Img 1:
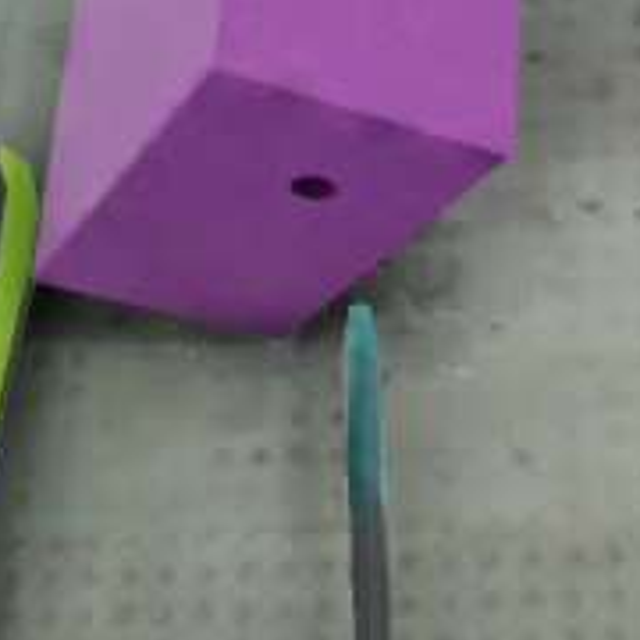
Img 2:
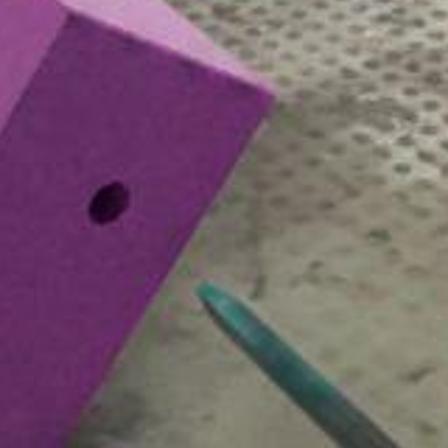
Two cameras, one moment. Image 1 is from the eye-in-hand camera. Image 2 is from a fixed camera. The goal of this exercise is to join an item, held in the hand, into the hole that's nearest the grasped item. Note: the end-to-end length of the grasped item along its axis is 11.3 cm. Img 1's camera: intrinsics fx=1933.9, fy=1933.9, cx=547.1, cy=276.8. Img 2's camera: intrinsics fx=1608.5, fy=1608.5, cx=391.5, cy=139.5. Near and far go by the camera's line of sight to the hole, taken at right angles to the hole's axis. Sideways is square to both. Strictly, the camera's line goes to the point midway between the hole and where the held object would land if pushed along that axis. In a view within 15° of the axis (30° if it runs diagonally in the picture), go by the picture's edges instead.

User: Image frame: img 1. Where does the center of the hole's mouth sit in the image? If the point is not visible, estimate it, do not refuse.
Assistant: [313, 187]
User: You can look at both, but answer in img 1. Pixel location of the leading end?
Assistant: [359, 307]
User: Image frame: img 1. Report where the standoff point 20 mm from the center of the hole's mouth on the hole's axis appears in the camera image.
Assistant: [296, 373]
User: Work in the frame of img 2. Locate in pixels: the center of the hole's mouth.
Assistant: [109, 203]
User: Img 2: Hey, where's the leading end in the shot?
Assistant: [202, 288]
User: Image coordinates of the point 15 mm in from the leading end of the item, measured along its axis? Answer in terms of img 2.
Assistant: [300, 381]
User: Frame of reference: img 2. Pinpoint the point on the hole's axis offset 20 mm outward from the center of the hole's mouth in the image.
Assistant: [221, 313]
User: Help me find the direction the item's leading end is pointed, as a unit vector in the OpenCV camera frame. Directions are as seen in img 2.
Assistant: [-0.68, -0.55, 0.48]
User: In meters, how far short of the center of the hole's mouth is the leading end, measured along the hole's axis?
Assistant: 0.0106 m
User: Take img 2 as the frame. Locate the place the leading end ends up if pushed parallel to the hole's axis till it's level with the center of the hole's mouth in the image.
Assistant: [145, 233]
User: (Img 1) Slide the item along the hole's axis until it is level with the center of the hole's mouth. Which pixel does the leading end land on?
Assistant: [366, 212]
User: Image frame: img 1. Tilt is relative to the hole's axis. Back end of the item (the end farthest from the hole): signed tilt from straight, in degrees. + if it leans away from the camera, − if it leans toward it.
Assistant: 5.1°
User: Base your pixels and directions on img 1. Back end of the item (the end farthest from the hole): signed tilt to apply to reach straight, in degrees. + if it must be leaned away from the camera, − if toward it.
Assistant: -5.1°
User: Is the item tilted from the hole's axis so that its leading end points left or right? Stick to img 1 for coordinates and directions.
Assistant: Left
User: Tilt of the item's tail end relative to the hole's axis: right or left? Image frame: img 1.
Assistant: Right
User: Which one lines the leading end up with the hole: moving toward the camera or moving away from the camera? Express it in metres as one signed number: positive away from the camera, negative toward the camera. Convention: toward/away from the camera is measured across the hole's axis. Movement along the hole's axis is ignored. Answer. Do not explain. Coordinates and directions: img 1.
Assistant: -0.0046
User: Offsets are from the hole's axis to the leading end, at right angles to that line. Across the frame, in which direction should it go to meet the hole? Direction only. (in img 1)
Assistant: left
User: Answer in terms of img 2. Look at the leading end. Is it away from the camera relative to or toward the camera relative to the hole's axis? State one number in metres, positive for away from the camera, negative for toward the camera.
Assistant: 0.0072
